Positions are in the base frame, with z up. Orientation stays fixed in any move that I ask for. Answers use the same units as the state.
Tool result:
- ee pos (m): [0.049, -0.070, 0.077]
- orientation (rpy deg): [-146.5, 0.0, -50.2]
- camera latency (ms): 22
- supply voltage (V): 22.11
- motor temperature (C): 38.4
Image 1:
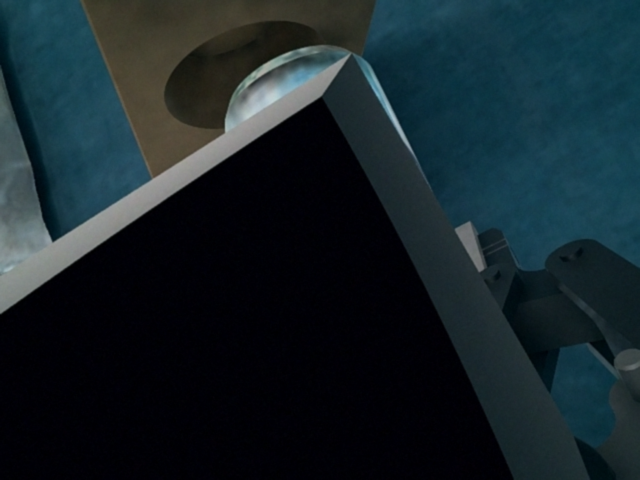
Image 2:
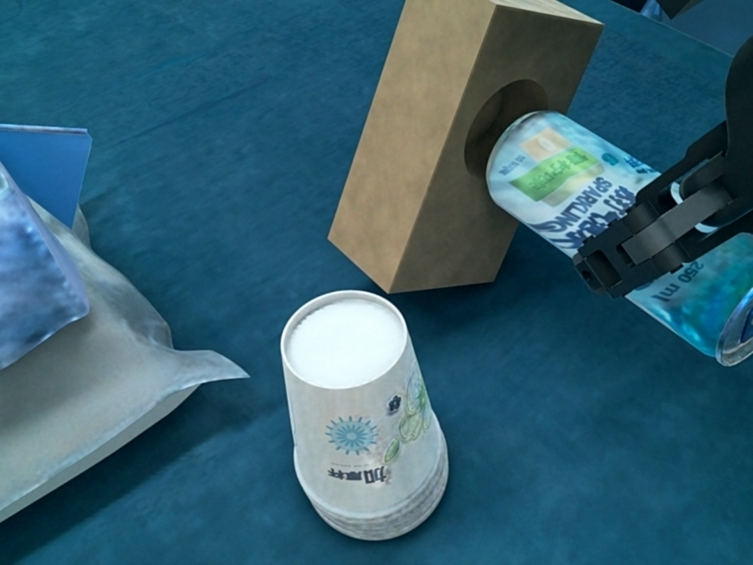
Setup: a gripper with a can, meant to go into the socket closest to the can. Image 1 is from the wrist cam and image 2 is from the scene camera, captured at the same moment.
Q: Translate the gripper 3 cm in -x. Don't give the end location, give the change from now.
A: [-0.030, 0.000, 0.000]
